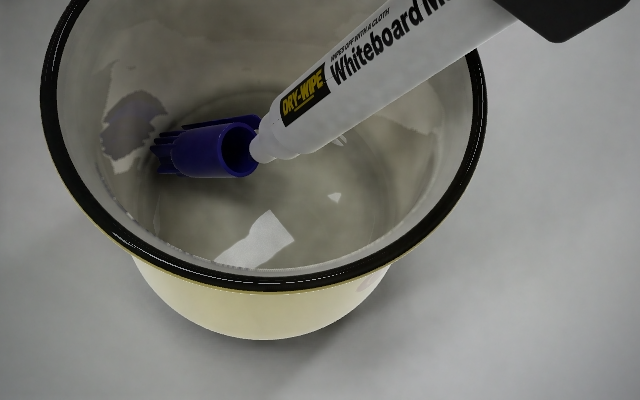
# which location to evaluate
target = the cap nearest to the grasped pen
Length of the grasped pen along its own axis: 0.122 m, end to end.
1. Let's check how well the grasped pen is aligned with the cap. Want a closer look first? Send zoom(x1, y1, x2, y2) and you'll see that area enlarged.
zoom(180, 100, 360, 280)
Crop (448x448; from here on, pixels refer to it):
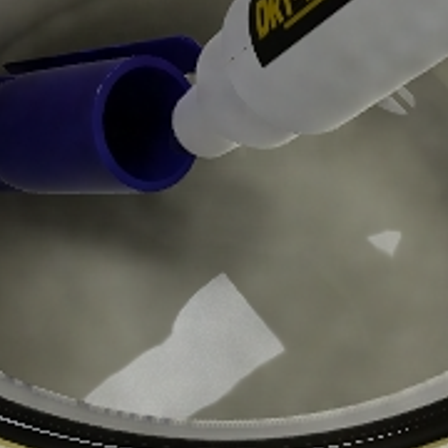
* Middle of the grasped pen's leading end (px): (176, 145)
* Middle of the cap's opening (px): (150, 123)
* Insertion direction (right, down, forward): [-0.70, -0.01, 0.72]
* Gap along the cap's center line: 11.5 mm
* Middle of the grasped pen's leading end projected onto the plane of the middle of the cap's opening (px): (113, 149)

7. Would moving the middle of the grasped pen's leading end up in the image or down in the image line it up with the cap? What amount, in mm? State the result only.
Up, 2.6 mm

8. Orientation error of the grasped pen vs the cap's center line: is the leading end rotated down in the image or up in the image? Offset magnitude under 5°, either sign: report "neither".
Down

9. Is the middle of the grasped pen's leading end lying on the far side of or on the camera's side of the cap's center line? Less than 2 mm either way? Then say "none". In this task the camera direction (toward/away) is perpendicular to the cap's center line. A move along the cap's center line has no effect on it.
Camera's side

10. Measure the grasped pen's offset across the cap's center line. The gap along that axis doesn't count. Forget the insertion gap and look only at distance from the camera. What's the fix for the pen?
Move it away from the camera.

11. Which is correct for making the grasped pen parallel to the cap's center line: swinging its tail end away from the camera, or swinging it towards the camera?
Away

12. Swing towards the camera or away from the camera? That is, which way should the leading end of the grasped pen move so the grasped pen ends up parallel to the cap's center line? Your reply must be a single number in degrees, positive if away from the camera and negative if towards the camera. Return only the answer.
-13
